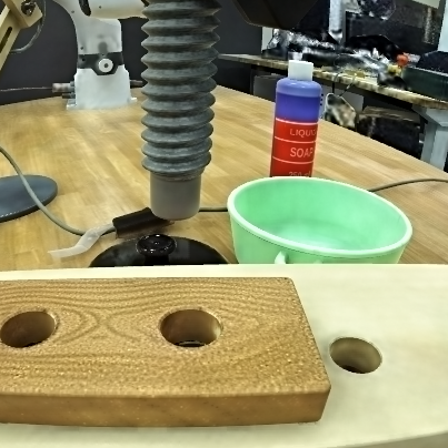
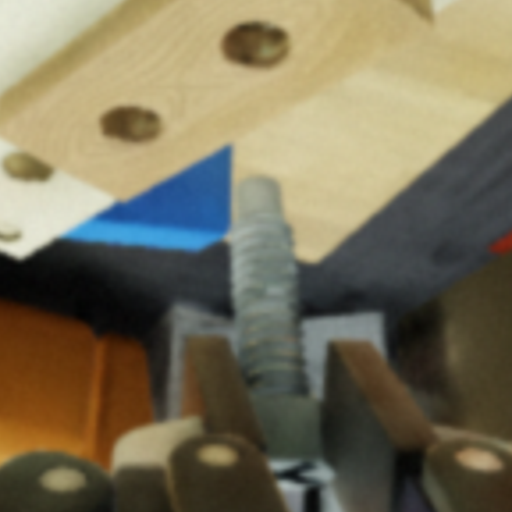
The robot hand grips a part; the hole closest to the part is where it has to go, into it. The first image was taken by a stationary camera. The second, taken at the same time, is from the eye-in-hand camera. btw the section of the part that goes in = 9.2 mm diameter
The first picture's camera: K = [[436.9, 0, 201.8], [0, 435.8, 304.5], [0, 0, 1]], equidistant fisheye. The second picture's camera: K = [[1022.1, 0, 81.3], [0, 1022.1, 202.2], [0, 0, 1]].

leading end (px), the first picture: [174, 210]
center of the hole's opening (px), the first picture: [190, 325]
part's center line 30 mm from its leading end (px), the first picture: [180, 32]
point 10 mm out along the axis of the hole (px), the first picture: [190, 287]
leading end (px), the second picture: [257, 186]
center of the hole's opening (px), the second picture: [255, 46]
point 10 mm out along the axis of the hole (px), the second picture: [255, 88]
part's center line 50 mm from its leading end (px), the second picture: [279, 461]
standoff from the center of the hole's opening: 29 mm
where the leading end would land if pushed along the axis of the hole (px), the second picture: [258, 63]
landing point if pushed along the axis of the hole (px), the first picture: [177, 337]
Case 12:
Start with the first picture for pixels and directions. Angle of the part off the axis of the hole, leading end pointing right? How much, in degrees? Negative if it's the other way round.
-2
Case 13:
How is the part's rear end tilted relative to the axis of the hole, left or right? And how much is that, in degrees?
right, 2°
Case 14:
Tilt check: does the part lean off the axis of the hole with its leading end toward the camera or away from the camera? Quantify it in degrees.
away, 5°
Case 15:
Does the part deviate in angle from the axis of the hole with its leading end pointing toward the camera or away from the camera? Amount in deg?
away, 5°
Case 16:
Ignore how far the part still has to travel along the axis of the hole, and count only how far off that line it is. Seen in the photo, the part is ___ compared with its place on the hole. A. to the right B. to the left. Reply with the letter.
B
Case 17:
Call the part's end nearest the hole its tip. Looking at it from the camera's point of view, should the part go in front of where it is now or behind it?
behind
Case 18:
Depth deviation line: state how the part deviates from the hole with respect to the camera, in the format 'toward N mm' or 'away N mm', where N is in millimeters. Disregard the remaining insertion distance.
toward 4 mm
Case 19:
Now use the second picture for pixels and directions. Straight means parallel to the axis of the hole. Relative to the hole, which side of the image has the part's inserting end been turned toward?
Left
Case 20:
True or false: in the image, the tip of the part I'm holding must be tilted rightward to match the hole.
True
